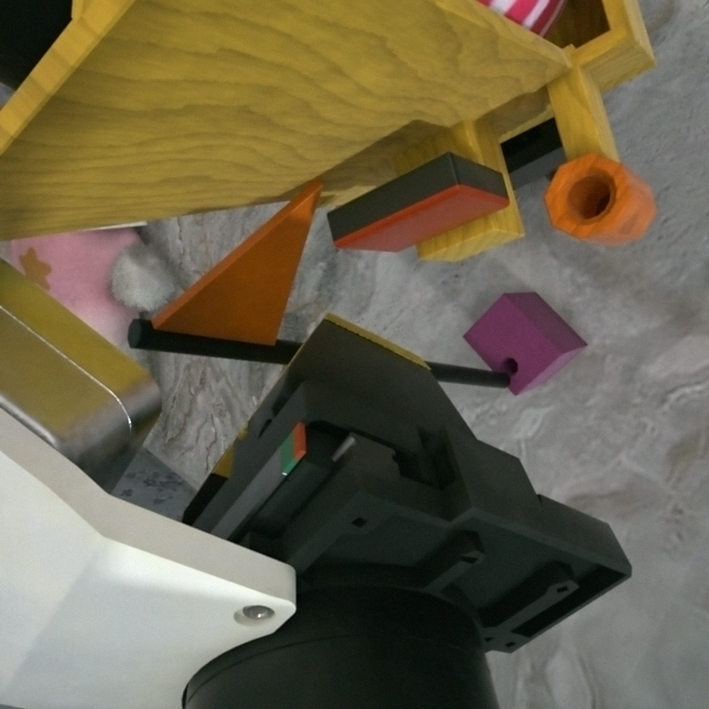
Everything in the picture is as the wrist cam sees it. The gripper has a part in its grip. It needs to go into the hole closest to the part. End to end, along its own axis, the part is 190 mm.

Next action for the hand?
Swing the part's tail end 14° down in the image and 4° toward the camera, pivoting on its leading end. Shift the part 6 mm up in the image and 4 mm toward the camera. Then slide it straight in.
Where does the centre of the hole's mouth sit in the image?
(508, 366)
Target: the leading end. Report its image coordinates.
(505, 380)
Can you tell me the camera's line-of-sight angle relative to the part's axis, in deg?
30°
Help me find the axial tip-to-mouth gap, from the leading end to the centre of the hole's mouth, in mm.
1 mm
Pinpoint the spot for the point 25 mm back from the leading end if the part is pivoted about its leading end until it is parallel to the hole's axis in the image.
(484, 388)
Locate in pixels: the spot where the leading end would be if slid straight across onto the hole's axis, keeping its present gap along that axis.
(508, 367)
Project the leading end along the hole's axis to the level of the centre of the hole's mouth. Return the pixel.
(505, 380)
